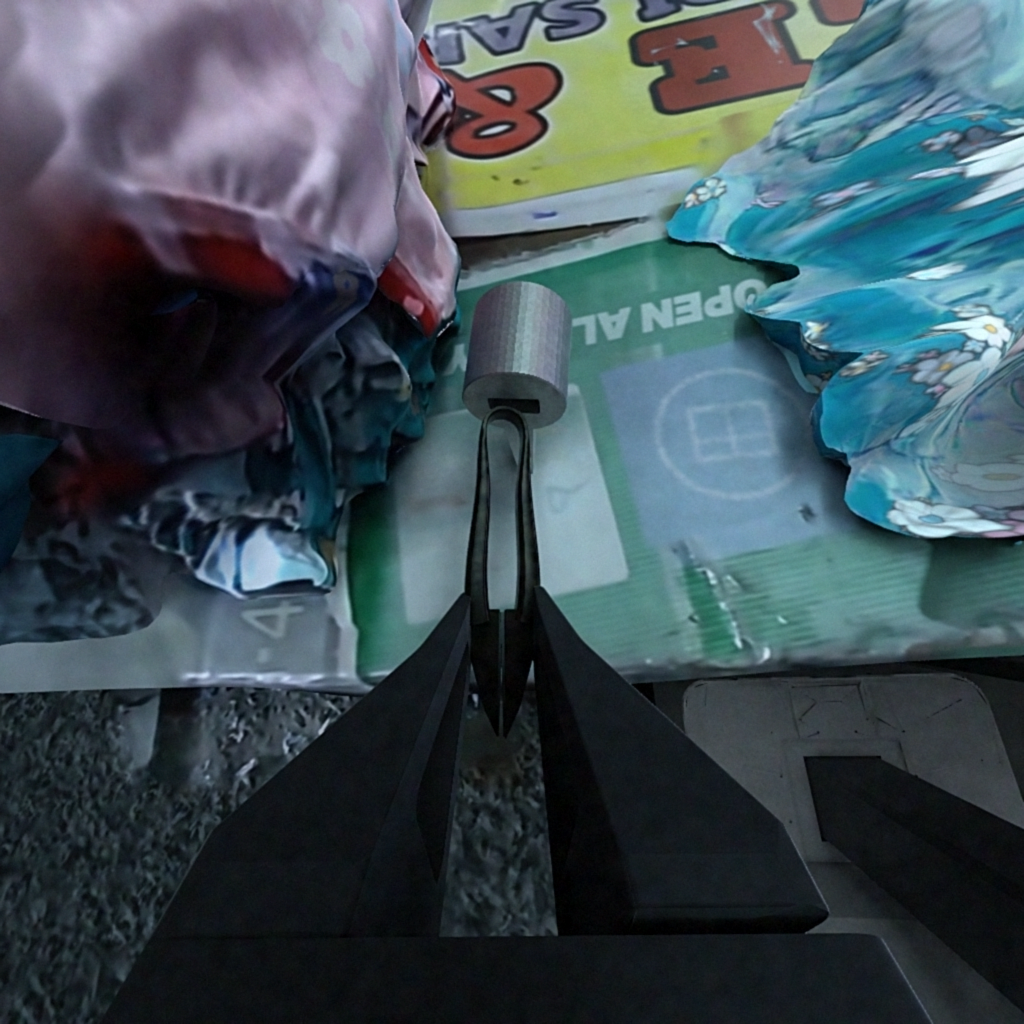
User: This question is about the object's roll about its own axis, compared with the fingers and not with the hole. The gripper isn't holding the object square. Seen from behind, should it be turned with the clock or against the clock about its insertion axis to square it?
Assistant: It should be turned against the clock.
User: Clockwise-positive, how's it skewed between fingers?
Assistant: +10°
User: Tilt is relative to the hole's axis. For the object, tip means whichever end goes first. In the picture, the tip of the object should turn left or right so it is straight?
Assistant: right
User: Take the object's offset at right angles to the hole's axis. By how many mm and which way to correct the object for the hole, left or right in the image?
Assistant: 4 mm right
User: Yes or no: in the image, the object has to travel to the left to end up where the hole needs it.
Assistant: No
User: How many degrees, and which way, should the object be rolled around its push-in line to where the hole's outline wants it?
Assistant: 17° counterclockwise.
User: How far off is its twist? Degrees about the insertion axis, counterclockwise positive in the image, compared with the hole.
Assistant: -17
